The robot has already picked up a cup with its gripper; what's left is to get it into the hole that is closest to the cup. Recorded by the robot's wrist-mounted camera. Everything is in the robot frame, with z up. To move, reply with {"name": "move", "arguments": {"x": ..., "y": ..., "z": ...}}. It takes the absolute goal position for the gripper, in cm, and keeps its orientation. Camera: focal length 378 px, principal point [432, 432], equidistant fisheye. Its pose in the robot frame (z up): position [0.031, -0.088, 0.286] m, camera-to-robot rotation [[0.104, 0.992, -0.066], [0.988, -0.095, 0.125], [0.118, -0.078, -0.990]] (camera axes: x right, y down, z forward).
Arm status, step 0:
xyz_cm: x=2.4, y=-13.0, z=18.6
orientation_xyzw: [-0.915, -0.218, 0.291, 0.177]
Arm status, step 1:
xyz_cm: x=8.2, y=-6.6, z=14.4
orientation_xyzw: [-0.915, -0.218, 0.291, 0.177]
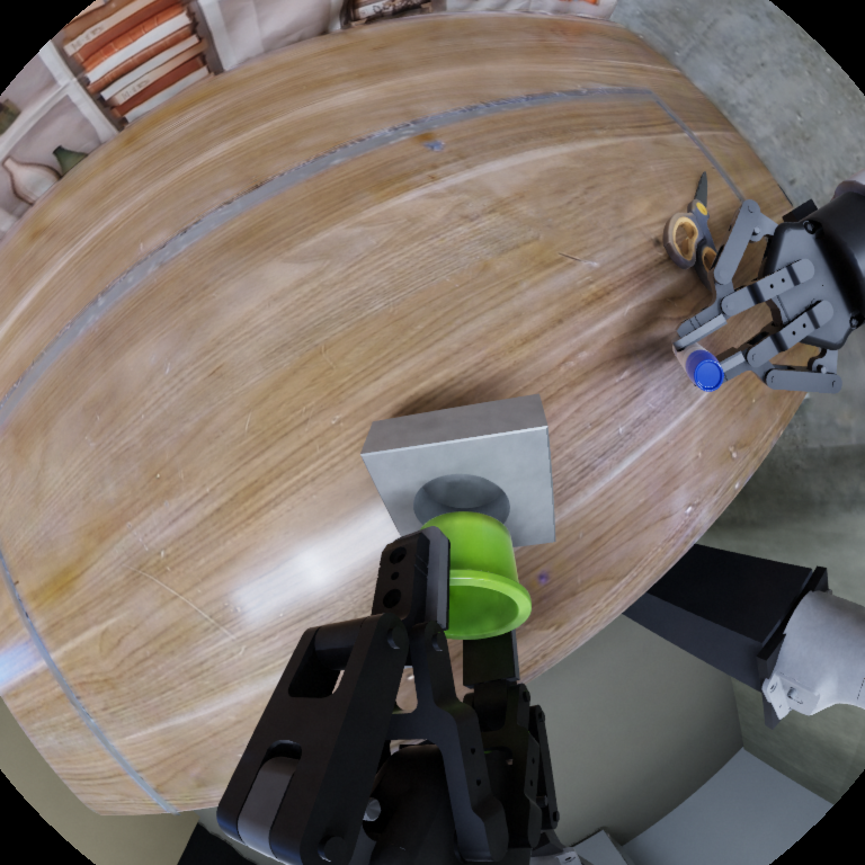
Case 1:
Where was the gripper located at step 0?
x=2.4, y=-13.0, z=18.6

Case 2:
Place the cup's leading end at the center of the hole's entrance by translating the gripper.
{"name": "move", "arguments": {"x": 6.9, "y": -6.4, "z": 13.4}}

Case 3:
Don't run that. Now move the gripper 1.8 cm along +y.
{"name": "move", "arguments": {"x": 8.2, "y": -4.8, "z": 14.4}}
